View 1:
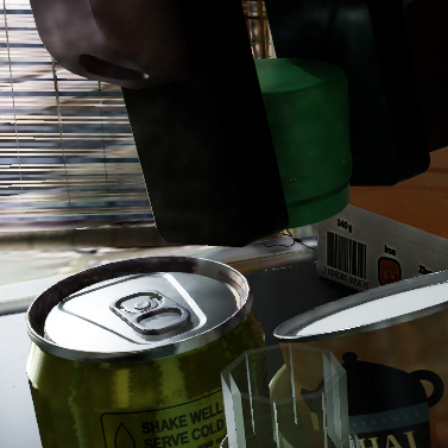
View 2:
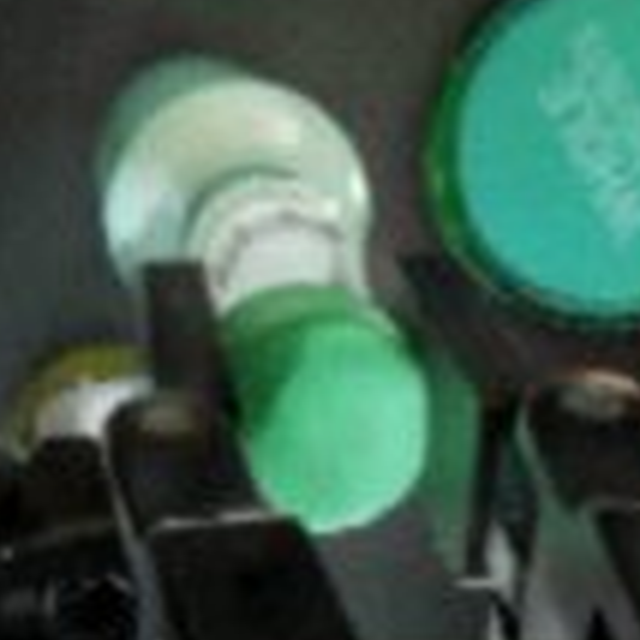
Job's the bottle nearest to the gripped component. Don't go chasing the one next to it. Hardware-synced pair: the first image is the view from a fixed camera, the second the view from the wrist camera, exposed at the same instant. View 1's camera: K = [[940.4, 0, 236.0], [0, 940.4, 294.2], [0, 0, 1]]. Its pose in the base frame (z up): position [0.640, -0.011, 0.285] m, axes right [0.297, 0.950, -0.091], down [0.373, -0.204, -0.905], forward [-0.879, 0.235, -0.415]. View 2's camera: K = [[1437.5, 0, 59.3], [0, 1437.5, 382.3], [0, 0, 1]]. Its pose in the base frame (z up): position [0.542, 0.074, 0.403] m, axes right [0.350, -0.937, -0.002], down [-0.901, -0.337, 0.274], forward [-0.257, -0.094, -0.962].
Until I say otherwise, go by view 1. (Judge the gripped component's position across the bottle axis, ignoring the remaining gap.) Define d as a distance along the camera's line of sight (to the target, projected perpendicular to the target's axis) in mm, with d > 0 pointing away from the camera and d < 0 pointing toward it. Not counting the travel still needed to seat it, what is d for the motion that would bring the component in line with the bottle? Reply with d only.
-6.0
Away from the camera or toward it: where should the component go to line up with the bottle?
Toward it
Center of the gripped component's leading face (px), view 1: (270, 201)
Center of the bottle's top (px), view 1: (282, 371)
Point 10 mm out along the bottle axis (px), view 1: (278, 316)
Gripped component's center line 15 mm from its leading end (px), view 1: (264, 106)
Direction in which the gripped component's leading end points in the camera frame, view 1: [0.08, 0.90, 0.43]
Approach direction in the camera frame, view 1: [0.09, 0.91, 0.42]
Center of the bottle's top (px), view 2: (294, 295)
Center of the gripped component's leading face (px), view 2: (295, 380)
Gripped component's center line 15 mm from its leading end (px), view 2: (316, 414)
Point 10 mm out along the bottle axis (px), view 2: (306, 312)
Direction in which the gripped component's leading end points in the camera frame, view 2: [0.00, -0.25, 0.97]
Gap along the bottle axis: 26.9 mm
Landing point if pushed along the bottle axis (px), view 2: (265, 327)
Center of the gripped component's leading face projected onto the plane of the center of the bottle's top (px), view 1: (282, 354)
